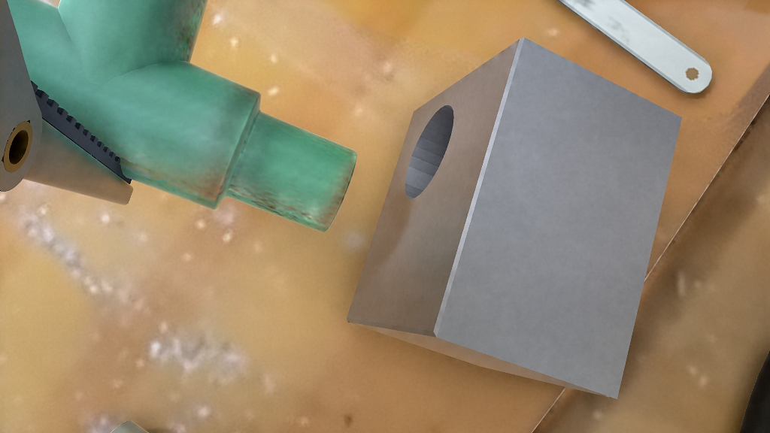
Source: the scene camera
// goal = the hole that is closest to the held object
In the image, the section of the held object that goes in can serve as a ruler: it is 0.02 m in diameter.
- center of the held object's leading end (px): (340, 192)
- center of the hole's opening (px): (428, 151)
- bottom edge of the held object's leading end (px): (324, 233)
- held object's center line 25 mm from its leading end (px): (234, 151)
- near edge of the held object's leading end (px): (345, 197)
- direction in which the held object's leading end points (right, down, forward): [0.91, 0.35, 0.21]
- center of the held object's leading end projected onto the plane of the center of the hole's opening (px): (404, 217)
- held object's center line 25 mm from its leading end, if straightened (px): (234, 150)

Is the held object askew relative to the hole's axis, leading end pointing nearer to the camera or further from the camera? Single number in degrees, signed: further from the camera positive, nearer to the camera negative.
-4

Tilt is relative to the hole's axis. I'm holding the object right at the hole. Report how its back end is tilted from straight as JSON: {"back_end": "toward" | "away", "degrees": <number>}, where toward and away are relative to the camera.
{"back_end": "away", "degrees": 4}

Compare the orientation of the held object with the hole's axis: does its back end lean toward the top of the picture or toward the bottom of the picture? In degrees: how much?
1 degree down
